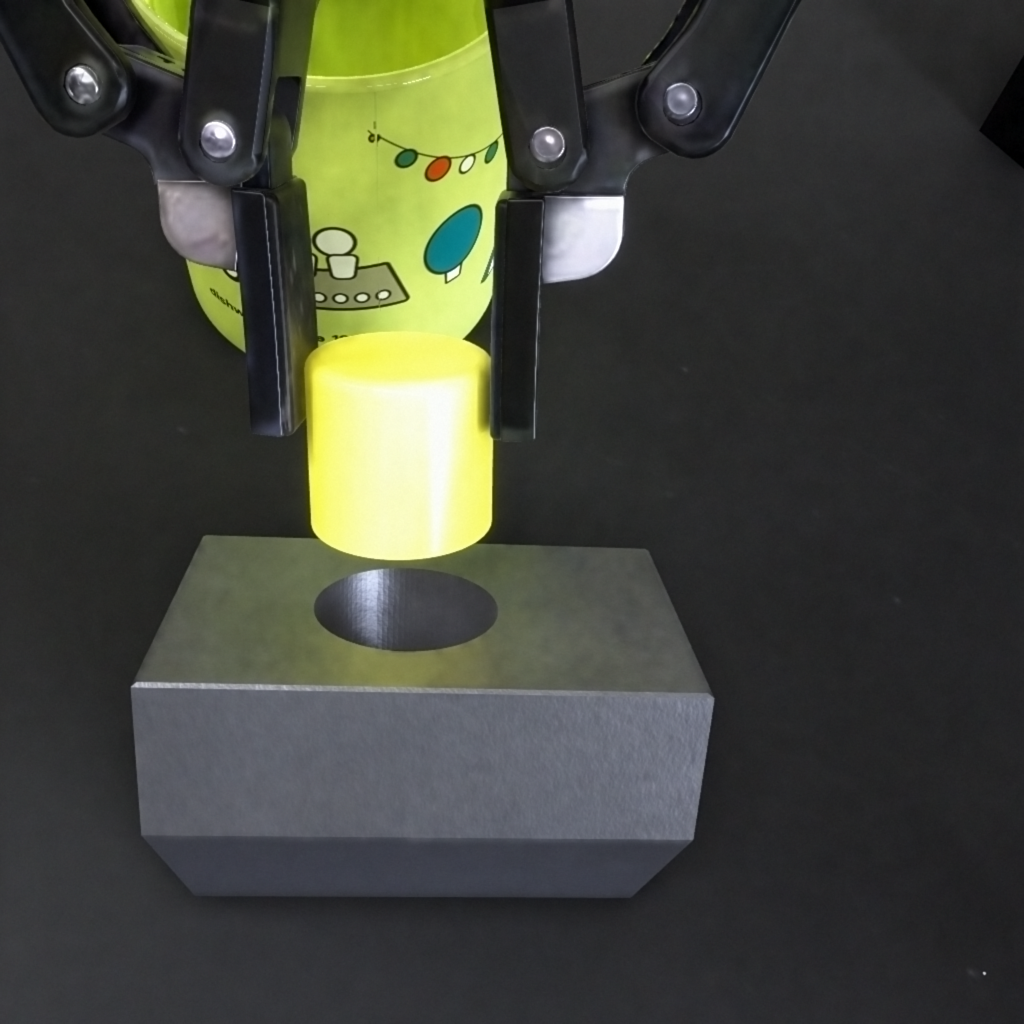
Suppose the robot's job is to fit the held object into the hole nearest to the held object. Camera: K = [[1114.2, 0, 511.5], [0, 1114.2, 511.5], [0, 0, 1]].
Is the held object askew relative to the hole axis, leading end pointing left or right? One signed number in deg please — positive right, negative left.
2.3
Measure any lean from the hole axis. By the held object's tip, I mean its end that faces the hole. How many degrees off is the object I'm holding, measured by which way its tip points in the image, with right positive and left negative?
2.3°
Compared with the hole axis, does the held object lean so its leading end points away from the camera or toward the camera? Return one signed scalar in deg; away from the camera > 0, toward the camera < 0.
2.9
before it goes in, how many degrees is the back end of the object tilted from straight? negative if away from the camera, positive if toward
+2.9°
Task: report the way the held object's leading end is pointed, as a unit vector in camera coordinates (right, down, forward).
[-0.03, 0.91, 0.42]
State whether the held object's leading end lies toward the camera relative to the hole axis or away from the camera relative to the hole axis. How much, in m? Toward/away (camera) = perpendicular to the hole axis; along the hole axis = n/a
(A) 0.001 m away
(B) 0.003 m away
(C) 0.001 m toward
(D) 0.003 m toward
A
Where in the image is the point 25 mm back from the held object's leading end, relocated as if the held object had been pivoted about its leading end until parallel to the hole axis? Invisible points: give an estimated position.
(406, 378)
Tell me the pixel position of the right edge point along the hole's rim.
(498, 608)
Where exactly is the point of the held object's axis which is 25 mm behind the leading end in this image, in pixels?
(399, 380)
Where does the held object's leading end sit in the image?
(402, 519)
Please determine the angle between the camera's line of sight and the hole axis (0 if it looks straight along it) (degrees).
63.3 degrees
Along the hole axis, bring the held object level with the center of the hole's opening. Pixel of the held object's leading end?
(399, 603)
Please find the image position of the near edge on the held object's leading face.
(400, 560)
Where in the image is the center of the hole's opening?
(406, 606)
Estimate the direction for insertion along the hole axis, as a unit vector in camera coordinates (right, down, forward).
[-0.06, 0.93, 0.37]
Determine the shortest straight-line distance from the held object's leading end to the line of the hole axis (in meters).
0.002 m
